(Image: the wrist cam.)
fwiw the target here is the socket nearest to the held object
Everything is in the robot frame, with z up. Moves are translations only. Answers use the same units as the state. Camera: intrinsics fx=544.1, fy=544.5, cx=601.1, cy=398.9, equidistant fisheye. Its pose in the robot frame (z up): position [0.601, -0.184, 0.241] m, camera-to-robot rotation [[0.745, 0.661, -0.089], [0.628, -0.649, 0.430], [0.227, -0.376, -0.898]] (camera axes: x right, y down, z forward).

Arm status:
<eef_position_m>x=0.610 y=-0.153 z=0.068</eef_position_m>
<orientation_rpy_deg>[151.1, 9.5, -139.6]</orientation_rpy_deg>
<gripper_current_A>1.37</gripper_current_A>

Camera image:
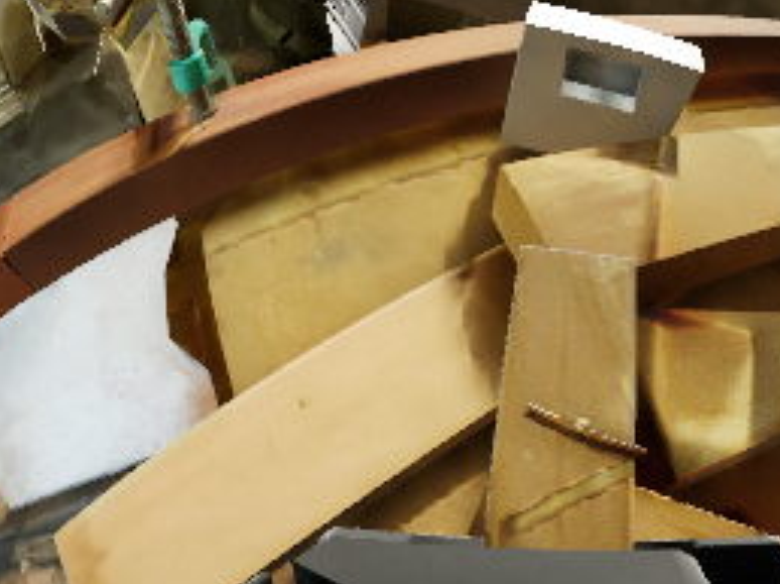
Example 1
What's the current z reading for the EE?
0.068 m
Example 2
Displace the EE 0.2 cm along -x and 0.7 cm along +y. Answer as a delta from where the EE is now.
x=-0.002 y=0.007 z=0.000
